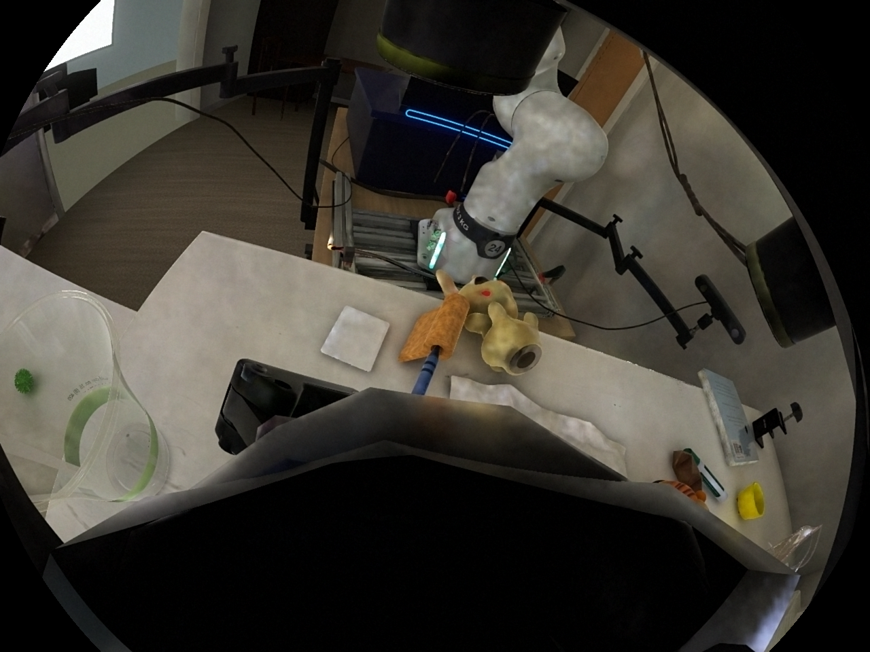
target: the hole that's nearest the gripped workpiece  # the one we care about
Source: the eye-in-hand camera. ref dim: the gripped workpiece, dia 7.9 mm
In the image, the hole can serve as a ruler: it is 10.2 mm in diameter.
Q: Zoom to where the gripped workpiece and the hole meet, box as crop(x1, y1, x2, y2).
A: crop(390, 310, 490, 410)
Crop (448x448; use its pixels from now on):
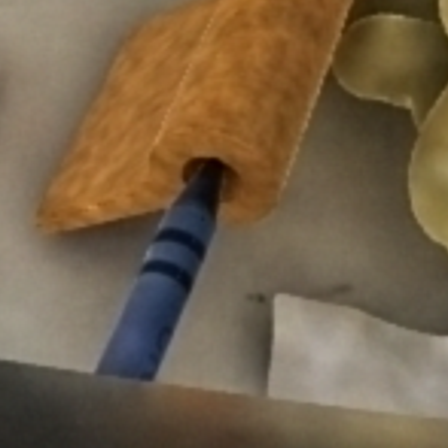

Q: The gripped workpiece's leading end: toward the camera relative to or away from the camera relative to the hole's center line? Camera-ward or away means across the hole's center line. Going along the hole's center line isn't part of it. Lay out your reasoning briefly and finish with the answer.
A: Leading end at (216, 163), hole at (212, 179)
Gap along the axis ≈ 2.2 mm
Pushed straight in, it lands at (220, 153)
Its miss has a component of 27.7 px toward the camera
Scale that way ≈ 4.13 px/mm
Offset = 27.7 / 4.13 = 6.7 mm
So: toward
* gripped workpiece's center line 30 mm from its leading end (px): (150, 315)
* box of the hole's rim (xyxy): [181, 156, 243, 202]
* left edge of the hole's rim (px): (182, 167)
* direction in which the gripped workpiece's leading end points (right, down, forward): [0.31, -0.66, 0.68]
